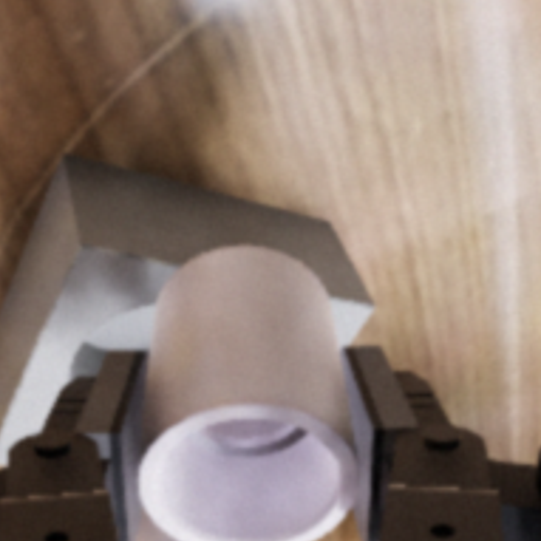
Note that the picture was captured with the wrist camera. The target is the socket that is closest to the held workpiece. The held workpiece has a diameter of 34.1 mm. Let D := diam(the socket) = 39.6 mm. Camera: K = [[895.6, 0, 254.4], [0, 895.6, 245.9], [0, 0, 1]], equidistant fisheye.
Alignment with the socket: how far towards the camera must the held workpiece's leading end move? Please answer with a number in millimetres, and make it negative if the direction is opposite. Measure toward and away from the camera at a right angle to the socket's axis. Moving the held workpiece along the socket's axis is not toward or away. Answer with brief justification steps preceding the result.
Leading end at x=243, y=321, socket at x=158, y=370
Gap along the axis ≈ 15.6 mm
Pushed straight in, it lands at x=223, y=269
Its miss has a component of 77.8 px nearer to the camera
Scale that way ≈ 3.35 px/mm
Offset = 77.8 / 3.35 = 23.2 mm
Final answer: -23.2

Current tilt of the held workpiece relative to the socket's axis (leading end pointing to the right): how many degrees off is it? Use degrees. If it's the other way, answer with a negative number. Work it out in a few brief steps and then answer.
Leading end at x=243, y=321
30 mm back along its center line: x=246, y=427
If it were straight, that would be at x=288, y=441
The difference has a component of 36.7 px to the left
At about 6.05 px/mm, that's 36.7 / 6.05 = 6.1 mm
Its rear end leans asin(6.1 / 30) = 12° that way, so its leading end points to the right
Final answer: 12

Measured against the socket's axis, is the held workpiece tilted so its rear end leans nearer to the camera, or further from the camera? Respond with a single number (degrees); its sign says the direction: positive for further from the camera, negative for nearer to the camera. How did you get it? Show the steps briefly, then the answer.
If it were straight, the held workpiece would be seen about 46° from end-on
It's seen about 35° from end-on
Its rear end leans 46 - 35 = 11° nearer to the camera, so its leading end points further from the camera
Final answer: -11

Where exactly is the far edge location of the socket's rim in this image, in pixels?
x=178, y=423

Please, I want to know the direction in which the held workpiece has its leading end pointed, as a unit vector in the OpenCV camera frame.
[-0.03, -0.51, 0.86]

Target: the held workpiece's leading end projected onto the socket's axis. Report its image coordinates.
x=172, y=424
